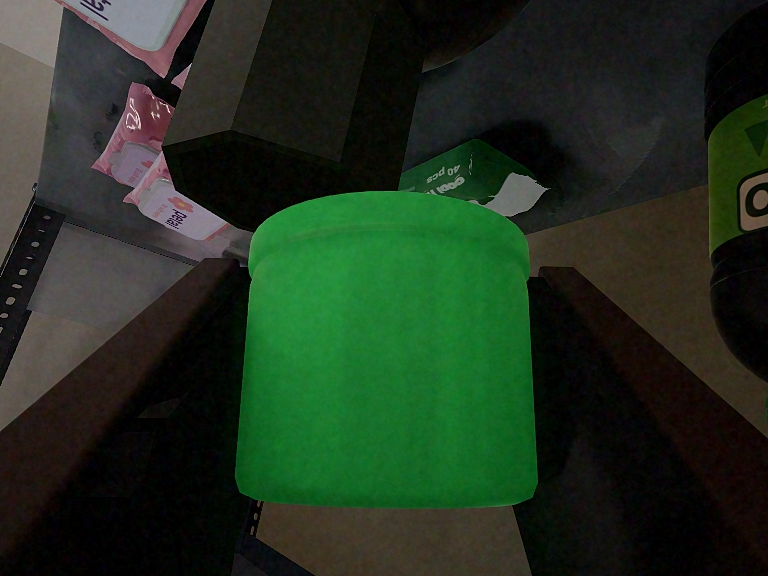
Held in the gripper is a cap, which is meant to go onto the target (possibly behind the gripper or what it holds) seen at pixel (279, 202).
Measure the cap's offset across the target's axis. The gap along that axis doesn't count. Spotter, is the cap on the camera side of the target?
No
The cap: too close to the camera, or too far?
Too far
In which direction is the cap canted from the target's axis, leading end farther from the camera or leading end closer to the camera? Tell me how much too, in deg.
3° farther
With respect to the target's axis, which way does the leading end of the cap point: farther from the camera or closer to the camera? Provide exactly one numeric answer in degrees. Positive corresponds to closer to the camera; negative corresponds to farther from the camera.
-3
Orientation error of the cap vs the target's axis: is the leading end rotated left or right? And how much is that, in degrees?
9° left
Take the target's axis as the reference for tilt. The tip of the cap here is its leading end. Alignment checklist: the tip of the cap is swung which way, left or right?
left
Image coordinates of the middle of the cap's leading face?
[389, 257]
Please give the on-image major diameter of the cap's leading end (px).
278
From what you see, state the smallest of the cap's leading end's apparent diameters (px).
109
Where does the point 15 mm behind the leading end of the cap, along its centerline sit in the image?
[387, 391]
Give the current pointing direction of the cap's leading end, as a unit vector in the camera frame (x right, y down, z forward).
[0.02, -0.95, 0.33]
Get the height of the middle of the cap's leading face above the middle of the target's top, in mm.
2.5
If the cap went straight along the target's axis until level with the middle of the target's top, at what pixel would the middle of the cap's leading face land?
[392, 237]
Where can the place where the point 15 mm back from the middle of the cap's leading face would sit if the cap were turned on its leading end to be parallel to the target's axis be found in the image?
[363, 390]
